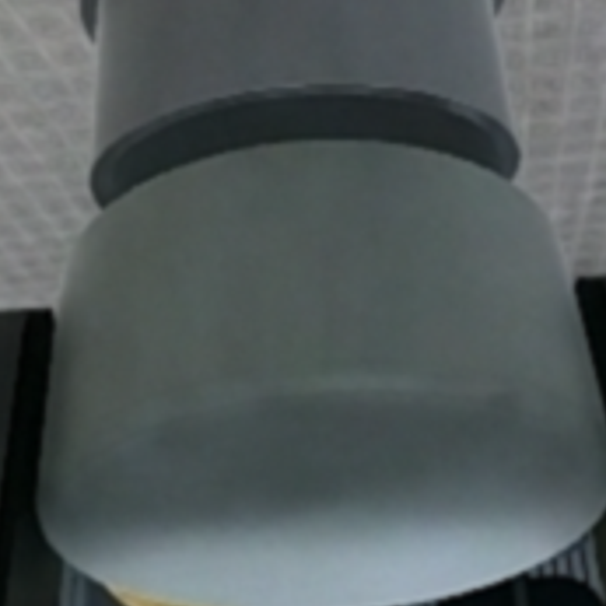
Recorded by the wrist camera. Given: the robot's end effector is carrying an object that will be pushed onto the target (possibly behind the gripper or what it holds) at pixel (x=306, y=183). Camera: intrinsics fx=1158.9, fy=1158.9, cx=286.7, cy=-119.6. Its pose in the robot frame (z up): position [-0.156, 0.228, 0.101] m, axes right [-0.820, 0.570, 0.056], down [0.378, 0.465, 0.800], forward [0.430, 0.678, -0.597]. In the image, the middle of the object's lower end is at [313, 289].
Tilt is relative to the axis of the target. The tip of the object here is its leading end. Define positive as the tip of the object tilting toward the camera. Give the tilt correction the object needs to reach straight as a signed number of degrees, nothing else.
12

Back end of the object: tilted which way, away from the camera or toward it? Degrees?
Toward the camera, 12°

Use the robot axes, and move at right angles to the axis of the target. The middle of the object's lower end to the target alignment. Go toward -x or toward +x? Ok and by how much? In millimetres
-x, 2.5 mm

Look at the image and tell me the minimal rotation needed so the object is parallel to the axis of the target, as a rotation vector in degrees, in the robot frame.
[-10, 7, 0]

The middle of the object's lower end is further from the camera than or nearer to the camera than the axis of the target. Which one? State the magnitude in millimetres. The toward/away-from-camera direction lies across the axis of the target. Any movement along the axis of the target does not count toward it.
further, 4.6 mm

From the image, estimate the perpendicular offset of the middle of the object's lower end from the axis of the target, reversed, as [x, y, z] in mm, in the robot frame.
[-2.5, -3.9, 0.0]

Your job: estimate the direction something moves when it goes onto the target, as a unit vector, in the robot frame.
[0.00, 0.00, -1.00]

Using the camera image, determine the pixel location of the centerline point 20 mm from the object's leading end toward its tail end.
[327, 494]

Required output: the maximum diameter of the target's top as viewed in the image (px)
432 px

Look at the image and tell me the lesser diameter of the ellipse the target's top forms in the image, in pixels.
166 px

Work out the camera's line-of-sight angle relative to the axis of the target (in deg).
68 deg

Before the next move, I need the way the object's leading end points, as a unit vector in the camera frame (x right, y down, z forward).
[-0.05, -0.66, 0.75]

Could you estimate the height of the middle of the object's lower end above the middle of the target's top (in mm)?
9.7 mm

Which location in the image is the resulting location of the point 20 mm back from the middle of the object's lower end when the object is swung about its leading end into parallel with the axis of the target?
[328, 507]

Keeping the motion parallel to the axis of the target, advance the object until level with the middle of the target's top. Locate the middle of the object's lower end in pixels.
[307, 199]

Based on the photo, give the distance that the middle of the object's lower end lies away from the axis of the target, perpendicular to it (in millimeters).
4.6 mm
